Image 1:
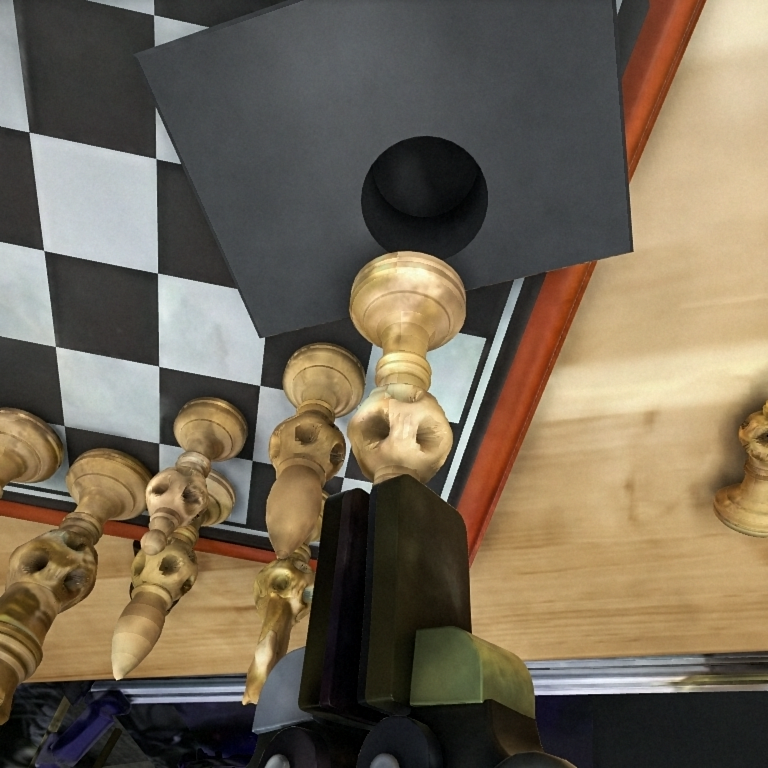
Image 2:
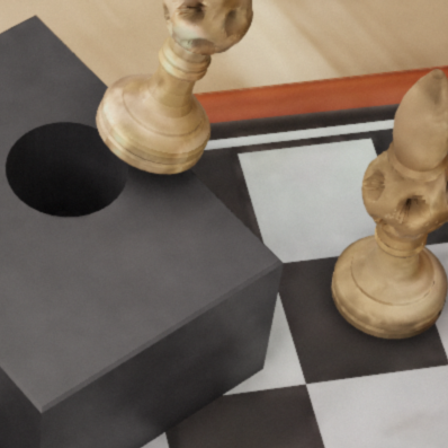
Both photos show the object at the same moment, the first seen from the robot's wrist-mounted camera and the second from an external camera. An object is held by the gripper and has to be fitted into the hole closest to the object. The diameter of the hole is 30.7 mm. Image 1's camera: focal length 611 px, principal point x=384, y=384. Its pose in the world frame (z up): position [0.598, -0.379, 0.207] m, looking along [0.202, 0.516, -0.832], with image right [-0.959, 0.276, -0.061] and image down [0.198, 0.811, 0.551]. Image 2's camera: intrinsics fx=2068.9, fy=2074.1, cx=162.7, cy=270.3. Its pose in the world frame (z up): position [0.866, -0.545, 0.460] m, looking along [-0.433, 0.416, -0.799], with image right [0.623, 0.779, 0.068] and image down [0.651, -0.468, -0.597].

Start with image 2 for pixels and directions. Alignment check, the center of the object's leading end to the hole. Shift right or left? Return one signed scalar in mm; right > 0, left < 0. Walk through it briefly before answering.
Leading end at x=148, y=134, hole at x=66, y=168
Gap along the axis ≈ 8.9 mm
Pushed straight in, it lands at x=146, y=157
Its miss has a component of 78.5 px right
Scale that way ≈ 3.97 px/mm
Offset = 78.5 / 3.97 = 19.8 mm
Answer: -19.8

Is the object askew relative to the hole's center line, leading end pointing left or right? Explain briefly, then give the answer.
Leading end at x=148, y=134
30 mm back along its center line: x=189, y=48
If it were straight, that would be at x=156, y=52
The difference has a component of 33.2 px right
At about 4.19 px/mm, that's 33.2 / 4.19 = 7.9 mm
Its back end leans asin(7.9 / 30) = 15° that way, so its leading end points left
Answer: left

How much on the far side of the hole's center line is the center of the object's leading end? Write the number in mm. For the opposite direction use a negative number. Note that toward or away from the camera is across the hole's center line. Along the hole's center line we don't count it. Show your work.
Image 2: leading end at x=148, y=134, hole at x=66, y=168
Image 1: leading end at x=408, y=295, hole at x=424, y=202
Let g be the gap along the axis, d the offset away from image 2's camera, and s the offset to the right in image 2
s ≈ 19.8 mm
In image 2 it looks 9.7 mm out along the axis: 0.64 g + 0.77 d - 0.02 s = 9.7
In image 1 it looks -3.4 mm across the axis (right is positive): 0.9 d - 0.43 s = -3.4
Solving: g = 8.9 mm, d = 5.7 mm
Answer: 5.7

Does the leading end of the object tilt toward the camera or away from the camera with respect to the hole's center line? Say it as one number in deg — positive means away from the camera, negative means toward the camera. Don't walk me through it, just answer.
-6
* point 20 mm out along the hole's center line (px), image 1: x=423, y=231
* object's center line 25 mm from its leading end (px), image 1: x=402, y=370
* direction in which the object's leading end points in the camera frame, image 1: [0.08, -0.76, 0.64]
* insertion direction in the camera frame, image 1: [0.06, -0.55, 0.83]
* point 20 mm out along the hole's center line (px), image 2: x=69, y=116
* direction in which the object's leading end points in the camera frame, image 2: [-0.33, 0.63, 0.70]
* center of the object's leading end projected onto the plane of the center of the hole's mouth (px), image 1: x=409, y=280

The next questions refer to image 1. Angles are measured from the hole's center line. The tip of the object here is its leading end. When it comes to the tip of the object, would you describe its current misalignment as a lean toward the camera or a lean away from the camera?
Toward

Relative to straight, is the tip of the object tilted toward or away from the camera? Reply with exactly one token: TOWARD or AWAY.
TOWARD
